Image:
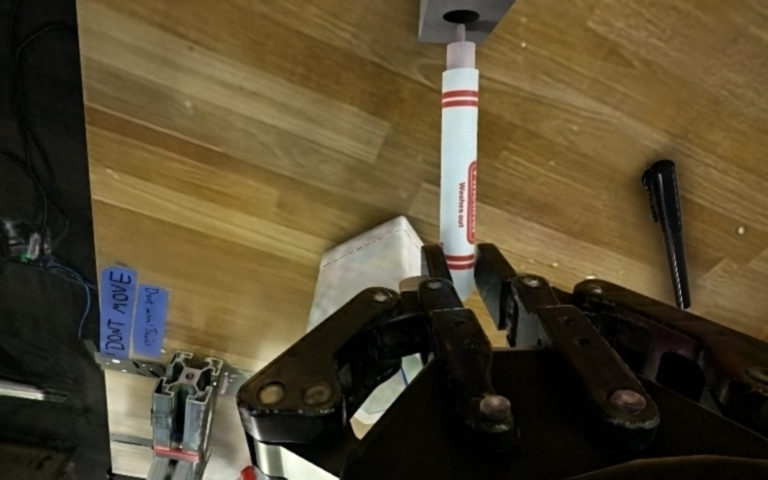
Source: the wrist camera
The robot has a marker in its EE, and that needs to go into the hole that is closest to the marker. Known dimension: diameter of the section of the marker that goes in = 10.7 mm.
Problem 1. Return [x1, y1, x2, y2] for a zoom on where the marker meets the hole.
[380, 0, 520, 140]
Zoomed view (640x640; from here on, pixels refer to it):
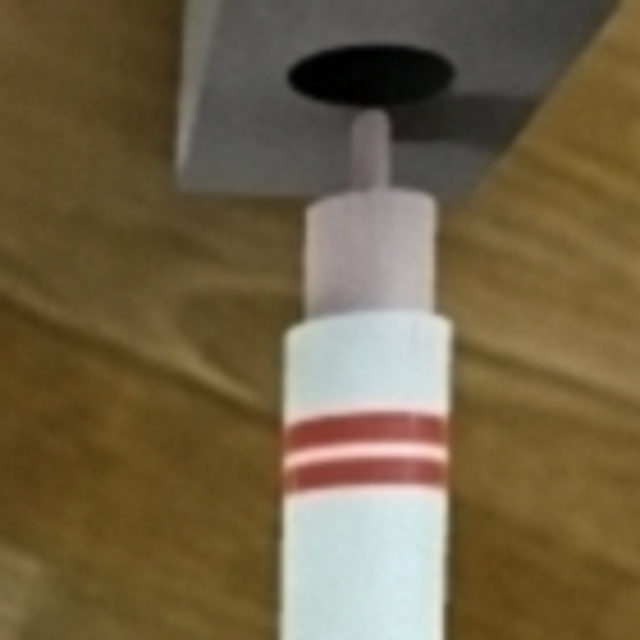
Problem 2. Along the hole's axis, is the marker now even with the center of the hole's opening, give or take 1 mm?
Yes
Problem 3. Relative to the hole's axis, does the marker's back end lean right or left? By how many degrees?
Right, 4°
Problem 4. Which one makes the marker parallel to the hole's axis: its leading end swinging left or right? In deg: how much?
Right, 4°
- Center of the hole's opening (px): (371, 76)
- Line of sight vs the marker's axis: 73°
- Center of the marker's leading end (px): (372, 109)
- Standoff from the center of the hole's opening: 0.0 mm
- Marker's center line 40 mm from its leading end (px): (362, 599)
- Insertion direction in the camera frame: [0.04, -0.98, -0.20]
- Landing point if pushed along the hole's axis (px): (372, 109)
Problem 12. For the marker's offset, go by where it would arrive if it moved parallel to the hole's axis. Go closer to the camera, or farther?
Closer.
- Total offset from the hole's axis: 7.3 mm
